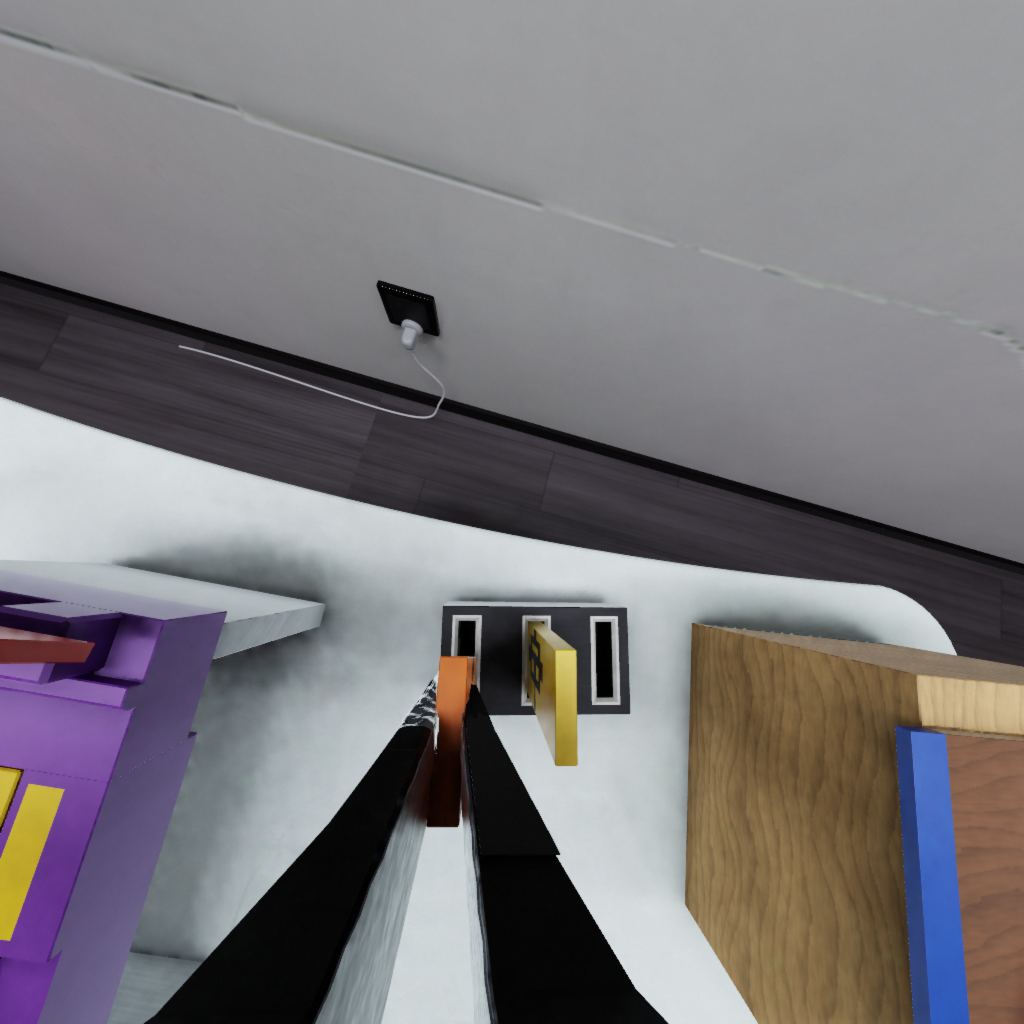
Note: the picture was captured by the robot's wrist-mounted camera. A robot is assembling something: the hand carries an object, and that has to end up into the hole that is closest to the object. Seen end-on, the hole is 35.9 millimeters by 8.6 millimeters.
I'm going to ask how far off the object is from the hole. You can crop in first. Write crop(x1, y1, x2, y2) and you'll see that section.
crop(330, 550, 780, 1000)
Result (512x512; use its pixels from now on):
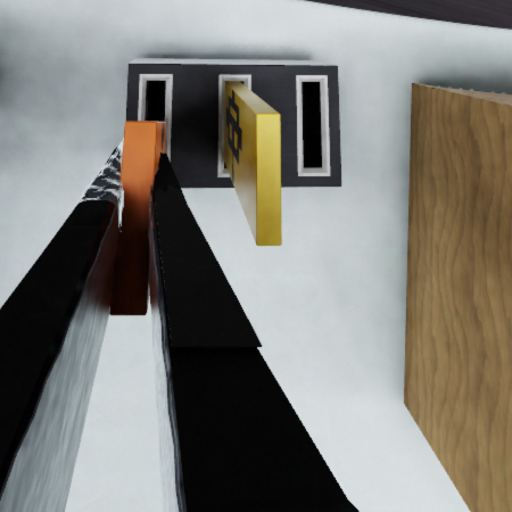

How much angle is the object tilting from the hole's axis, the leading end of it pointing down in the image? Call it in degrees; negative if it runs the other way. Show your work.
Leading end at (155, 166)
50 mm back along its center line: (147, 183)
If it were straight, that would be at (148, 222)
The difference has a component of 37.7 px up in the image
At about 3.75 px/mm, that's 37.7 / 3.75 = 10.1 mm
Its rear end leans asin(10.1 / 50) = 12° that way, so its leading end points down in the image
Answer: 12

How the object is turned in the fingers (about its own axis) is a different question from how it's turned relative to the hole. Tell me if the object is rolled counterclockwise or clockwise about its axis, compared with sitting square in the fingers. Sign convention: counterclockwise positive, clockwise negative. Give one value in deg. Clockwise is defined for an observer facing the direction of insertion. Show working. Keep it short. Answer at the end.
Across its leading end, its midline runs from (146, 166) to (164, 167)
Square in the fingers, that would run from (146, 166) to (164, 166)
So it's rolled about 1° clockwise
Answer: -1

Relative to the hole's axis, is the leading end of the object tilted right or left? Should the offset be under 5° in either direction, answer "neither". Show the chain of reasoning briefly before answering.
Leading end at (155, 166)
50 mm back along its center line: (147, 183)
If it were straight, that would be at (148, 222)
The difference has a component of 1.5 px left
At about 3.49 px/mm, that's 1.5 / 3.49 = 0.4 mm
Its rear end leans asin(0.4 / 50) = 0° that way
Answer: neither

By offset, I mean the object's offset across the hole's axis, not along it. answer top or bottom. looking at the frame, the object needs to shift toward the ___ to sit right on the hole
top

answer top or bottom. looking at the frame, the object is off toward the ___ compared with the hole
bottom

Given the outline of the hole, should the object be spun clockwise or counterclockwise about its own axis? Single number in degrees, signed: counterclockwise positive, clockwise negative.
1
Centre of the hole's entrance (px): (154, 124)
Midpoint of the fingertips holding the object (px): (141, 174)
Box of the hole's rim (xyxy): [139, 78, 168, 172]
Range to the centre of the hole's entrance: 19.4 cm
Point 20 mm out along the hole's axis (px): (152, 136)

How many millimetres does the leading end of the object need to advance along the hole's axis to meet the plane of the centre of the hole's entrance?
Unclear from nearly end-on: about 0 to 16 mm. A side view would help.
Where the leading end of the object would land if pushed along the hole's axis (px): (156, 162)
